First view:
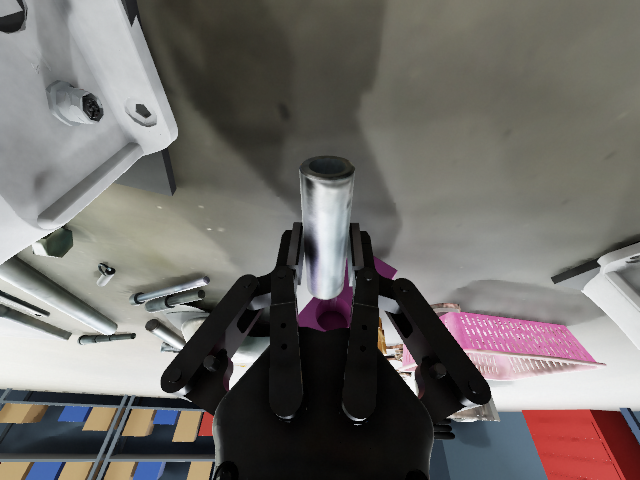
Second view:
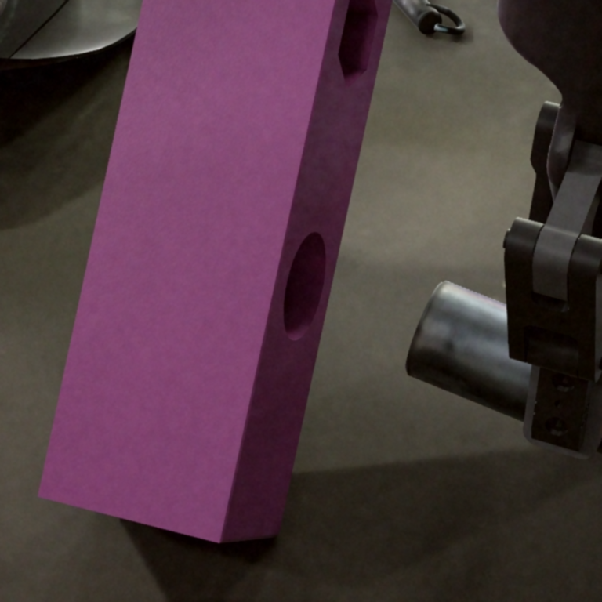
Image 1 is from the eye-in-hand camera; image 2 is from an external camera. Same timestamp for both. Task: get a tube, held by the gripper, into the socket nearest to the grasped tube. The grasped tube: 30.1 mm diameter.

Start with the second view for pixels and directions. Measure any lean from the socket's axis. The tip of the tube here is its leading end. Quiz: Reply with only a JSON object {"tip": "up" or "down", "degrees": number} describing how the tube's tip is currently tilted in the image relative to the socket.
{"tip": "up", "degrees": 10}
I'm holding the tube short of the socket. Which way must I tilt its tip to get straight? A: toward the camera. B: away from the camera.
B
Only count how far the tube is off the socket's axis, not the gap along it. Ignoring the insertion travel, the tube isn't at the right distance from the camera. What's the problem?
It's too far from the camera.
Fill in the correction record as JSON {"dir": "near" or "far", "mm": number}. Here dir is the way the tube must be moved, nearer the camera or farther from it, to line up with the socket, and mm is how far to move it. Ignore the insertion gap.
{"dir": "near", "mm": 13.9}
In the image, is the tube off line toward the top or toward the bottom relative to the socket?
Toward the bottom
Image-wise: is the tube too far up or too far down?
Too far down
